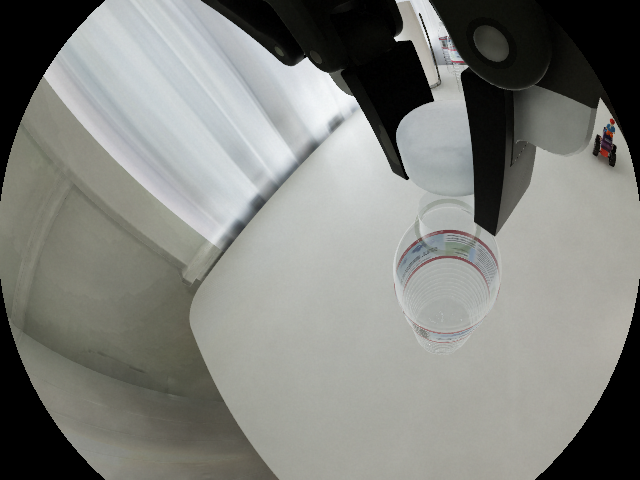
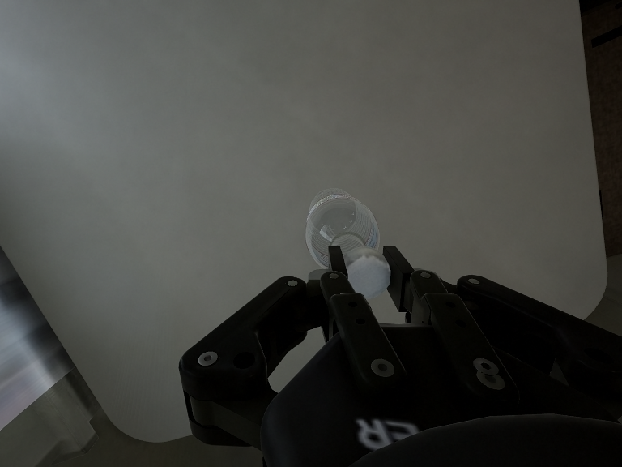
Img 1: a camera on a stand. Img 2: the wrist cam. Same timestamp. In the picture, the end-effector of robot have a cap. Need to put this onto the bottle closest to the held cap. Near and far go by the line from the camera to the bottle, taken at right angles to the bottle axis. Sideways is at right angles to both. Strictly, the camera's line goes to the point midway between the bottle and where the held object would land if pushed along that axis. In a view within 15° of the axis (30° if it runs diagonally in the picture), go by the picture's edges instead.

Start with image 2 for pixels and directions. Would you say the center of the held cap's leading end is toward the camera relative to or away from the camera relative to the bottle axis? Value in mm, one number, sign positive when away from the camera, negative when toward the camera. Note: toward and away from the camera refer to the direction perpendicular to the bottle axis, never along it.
+2.3

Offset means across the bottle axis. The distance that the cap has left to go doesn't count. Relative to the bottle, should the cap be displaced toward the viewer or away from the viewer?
Toward the viewer

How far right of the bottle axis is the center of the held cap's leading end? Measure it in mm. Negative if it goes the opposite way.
+4.4

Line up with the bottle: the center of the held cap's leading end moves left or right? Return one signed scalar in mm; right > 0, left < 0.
-4.4

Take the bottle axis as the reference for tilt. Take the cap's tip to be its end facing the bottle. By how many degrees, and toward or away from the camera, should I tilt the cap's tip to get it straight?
3.9 degrees, away from the camera.

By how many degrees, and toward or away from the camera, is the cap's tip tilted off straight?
3.9 degrees, toward the camera.
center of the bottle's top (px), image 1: [446, 207]
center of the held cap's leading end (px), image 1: [453, 158]
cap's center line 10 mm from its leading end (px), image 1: [448, 127]
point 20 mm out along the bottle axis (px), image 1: [442, 162]
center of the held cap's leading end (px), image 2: [362, 269]
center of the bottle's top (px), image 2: [349, 255]
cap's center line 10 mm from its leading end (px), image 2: [366, 276]
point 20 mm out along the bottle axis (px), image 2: [353, 266]
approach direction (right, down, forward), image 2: [0.01, -0.24, 0.97]
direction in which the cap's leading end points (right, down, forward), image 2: [-0.01, -0.30, 0.95]
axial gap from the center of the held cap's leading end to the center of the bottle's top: 24.0 mm
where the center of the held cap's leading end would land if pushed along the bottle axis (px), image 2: [356, 256]
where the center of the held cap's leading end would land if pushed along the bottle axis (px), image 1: [456, 214]

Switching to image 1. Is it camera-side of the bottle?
Yes.

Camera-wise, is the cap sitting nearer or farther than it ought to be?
nearer
